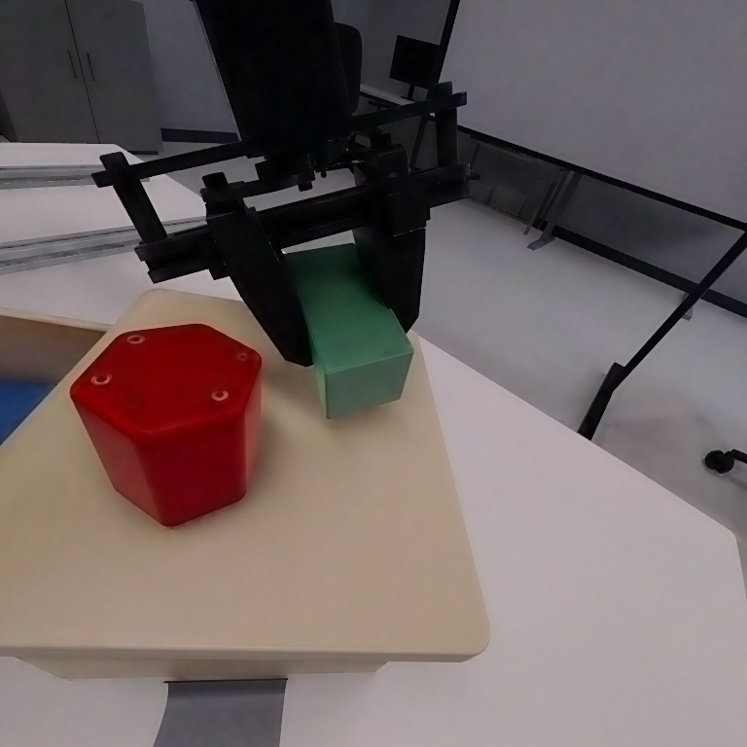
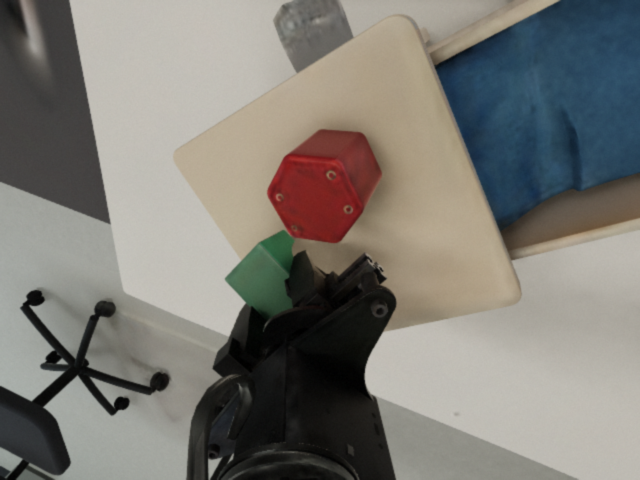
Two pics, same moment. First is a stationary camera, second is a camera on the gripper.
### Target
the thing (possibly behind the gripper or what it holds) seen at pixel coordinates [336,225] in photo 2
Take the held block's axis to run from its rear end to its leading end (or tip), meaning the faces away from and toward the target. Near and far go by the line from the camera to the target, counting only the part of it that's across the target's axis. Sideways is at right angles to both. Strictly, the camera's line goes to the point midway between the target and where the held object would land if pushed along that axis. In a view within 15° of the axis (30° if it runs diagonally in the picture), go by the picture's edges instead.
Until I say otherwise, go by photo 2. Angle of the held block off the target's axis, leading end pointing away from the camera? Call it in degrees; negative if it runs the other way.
14.4
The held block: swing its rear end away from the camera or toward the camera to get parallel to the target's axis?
away
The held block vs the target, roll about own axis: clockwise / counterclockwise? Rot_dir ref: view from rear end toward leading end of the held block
counterclockwise
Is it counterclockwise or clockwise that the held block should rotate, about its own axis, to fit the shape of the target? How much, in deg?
clockwise, 20.9 deg
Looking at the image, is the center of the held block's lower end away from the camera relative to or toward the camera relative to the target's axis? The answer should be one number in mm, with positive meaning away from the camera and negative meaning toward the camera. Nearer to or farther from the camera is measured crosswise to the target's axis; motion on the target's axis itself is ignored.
31.5
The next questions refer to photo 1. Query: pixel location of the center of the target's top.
[268, 409]
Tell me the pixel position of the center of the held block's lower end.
[340, 351]
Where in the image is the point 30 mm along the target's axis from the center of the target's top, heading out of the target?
[270, 350]
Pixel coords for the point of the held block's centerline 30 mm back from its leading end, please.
[339, 295]
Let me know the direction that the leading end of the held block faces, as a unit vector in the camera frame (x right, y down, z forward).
[-0.07, 0.59, 0.81]
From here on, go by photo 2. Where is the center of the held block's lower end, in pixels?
[304, 284]
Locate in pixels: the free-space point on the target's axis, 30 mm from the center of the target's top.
[318, 253]
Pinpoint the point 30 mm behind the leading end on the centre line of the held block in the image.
[284, 306]
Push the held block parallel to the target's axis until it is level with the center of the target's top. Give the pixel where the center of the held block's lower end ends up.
[315, 265]
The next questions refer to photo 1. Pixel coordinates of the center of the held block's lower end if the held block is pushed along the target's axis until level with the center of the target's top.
[333, 385]
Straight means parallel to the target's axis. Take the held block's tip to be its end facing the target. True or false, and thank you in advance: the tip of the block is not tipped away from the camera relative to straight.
False
